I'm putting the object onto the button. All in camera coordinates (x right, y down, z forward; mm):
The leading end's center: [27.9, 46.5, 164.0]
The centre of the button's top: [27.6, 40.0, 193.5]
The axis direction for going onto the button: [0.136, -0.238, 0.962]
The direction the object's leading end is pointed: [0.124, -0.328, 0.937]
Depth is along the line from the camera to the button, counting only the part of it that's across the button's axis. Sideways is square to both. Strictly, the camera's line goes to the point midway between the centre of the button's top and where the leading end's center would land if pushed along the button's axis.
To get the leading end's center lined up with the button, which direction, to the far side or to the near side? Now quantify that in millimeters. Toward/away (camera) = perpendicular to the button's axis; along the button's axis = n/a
1 mm to the far side

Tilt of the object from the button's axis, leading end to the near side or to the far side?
Near side

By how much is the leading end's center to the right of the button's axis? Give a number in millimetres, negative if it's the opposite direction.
4
